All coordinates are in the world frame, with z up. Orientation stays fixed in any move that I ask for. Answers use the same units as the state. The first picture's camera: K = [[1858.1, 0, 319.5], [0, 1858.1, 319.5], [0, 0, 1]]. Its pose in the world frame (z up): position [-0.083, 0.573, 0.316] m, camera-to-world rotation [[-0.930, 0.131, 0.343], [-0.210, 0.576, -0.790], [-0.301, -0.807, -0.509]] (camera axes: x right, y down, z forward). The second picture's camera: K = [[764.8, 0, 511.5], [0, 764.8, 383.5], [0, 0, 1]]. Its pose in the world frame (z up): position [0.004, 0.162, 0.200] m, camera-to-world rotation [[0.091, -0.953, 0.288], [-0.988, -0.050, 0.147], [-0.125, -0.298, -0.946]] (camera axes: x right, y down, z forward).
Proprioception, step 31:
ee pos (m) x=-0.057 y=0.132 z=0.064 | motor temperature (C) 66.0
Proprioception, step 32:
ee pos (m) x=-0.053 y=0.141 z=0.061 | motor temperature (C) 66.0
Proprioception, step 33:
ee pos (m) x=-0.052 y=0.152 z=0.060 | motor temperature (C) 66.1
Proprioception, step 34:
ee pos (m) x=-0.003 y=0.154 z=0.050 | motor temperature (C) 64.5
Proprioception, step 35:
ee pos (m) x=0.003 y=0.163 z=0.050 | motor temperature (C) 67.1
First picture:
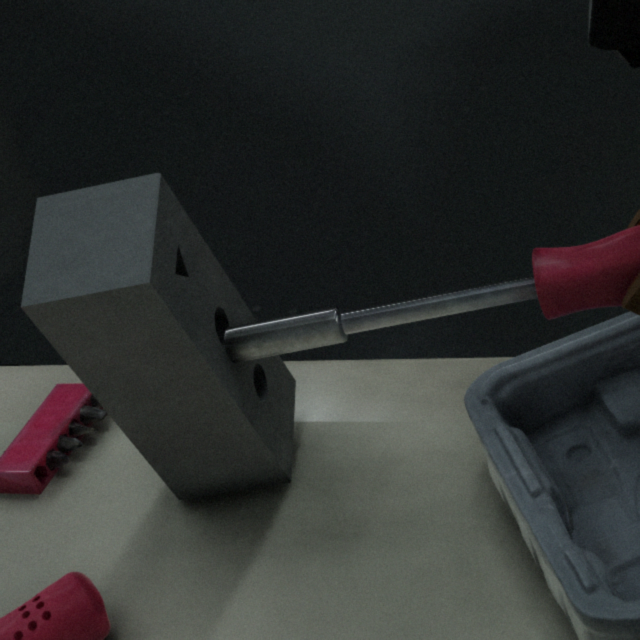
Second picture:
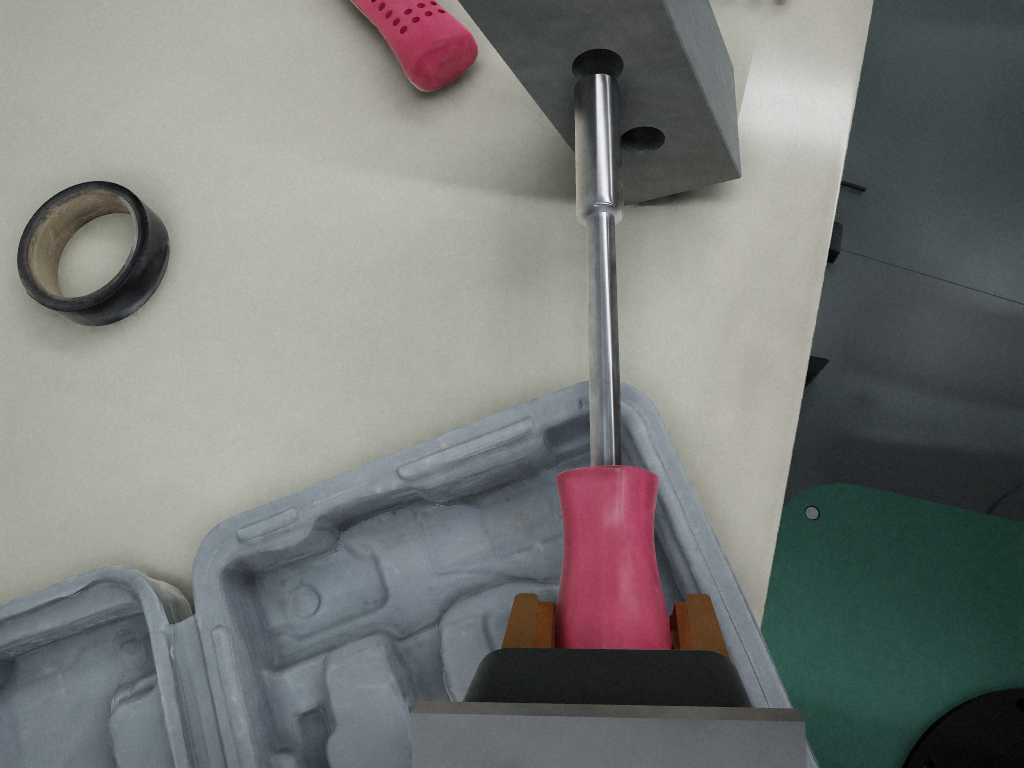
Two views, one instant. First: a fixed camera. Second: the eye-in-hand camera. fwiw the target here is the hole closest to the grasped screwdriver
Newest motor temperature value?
67.1 C

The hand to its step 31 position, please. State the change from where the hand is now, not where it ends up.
x=-0.060 y=-0.031 z=0.014

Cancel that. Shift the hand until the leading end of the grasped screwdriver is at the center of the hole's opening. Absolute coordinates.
x=0.003 y=0.163 z=0.056

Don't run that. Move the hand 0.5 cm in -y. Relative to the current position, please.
x=0.000 y=-0.005 z=0.000
